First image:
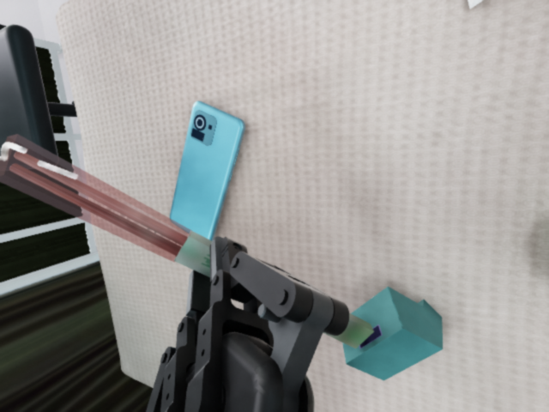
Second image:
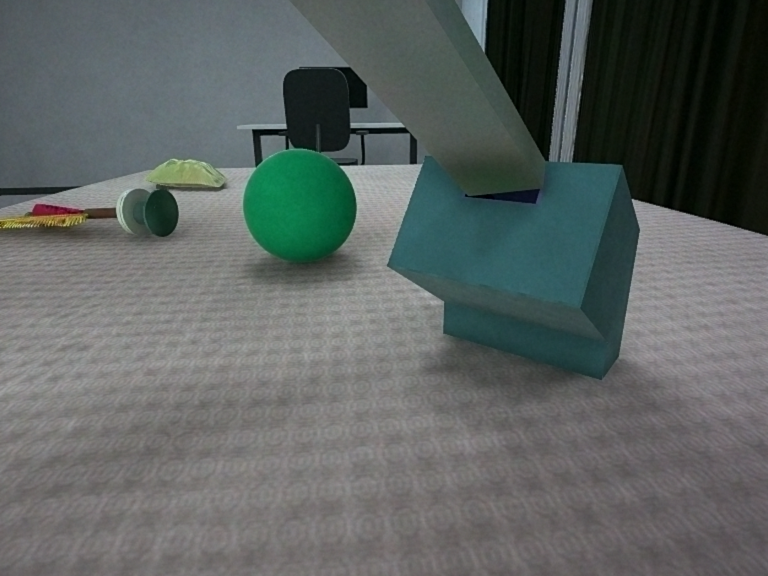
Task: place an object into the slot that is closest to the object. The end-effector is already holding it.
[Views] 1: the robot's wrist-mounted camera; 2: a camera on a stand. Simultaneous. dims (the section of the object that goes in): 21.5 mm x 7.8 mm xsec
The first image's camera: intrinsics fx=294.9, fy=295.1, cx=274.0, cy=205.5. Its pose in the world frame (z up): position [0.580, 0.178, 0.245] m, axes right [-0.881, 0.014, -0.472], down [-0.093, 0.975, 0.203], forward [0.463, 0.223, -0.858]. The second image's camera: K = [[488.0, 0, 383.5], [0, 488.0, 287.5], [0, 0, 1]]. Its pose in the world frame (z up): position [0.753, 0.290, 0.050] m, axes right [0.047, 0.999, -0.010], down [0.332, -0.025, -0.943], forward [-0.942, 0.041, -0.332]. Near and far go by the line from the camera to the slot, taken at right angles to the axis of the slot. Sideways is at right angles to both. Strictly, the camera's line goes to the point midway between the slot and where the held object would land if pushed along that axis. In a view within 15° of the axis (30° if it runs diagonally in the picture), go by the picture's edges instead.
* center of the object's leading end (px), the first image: (363, 336)
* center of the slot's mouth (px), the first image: (369, 336)
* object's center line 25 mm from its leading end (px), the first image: (339, 324)
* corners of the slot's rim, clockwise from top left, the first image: (358, 338), (378, 325), (381, 335), (360, 348)
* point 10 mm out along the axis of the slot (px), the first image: (360, 332)
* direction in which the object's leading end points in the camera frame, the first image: [0.82, 0.49, 0.29]
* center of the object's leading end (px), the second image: (505, 179)
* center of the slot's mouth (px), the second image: (502, 186)
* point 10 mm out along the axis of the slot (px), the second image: (490, 170)
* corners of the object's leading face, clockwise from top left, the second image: (471, 171), (546, 162), (543, 188), (468, 196)
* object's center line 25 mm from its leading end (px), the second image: (470, 131)
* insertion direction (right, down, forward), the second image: [0.53, 0.29, 0.80]
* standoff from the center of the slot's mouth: 4 mm
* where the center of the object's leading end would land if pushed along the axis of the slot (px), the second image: (510, 187)
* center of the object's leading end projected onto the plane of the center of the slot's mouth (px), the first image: (367, 338)

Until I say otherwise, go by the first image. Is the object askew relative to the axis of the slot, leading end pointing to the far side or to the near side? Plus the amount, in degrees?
0 degrees

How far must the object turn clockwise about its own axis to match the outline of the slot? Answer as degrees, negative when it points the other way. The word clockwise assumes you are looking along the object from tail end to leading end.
11

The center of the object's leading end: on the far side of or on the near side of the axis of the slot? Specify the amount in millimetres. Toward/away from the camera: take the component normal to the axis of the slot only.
2 mm to the far side

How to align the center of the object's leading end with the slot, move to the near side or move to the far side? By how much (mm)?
2 mm to the near side

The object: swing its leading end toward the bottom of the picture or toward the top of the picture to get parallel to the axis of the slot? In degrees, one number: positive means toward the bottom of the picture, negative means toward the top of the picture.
-1

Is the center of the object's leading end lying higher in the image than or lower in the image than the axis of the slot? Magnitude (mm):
2 mm lower

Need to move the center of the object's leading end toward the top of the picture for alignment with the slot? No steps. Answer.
yes

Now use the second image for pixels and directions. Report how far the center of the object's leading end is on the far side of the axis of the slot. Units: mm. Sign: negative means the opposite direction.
-2

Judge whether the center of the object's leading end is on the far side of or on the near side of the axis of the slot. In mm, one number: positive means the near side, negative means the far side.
2
